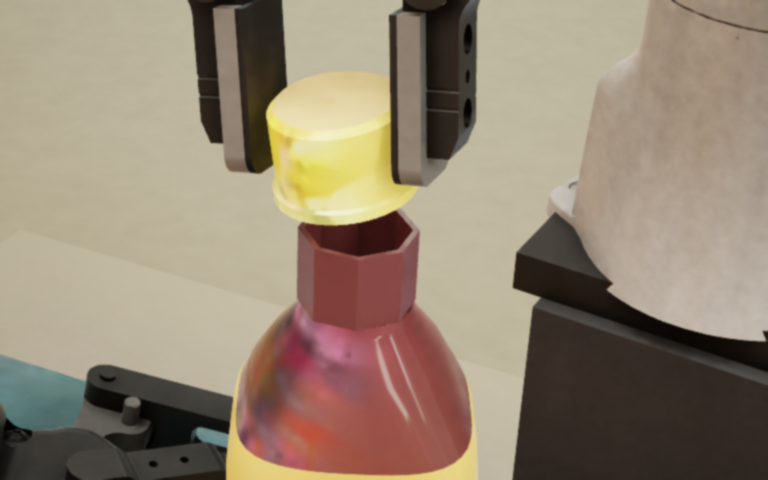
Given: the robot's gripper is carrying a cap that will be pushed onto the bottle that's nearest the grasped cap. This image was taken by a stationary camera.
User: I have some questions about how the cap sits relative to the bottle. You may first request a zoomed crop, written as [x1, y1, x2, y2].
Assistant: [220, 60, 480, 320]
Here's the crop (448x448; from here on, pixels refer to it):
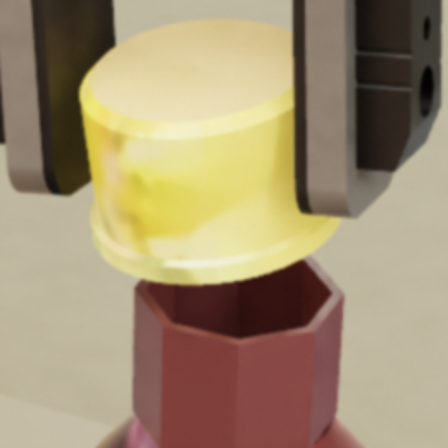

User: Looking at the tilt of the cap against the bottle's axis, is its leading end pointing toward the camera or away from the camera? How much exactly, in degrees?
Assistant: away, 3°

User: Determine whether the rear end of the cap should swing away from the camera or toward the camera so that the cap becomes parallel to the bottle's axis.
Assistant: away

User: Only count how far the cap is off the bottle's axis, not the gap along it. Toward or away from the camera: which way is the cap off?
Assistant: Away from the camera

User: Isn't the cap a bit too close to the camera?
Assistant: No

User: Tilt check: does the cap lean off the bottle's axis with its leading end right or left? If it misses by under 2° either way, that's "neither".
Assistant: right

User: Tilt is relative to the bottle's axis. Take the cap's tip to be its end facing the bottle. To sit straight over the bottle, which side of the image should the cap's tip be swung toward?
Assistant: Left
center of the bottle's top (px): [239, 289]
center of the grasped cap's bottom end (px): [218, 220]
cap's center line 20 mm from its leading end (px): [199, 86]
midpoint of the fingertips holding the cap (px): [203, 139]
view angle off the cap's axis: 59°
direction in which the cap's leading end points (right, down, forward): [0.10, 0.83, 0.55]
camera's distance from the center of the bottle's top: 33.1 cm
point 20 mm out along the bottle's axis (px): [244, 155]
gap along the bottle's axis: 10 mm
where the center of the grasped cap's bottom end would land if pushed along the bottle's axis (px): [215, 285]
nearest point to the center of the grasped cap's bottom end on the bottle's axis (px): [241, 224]
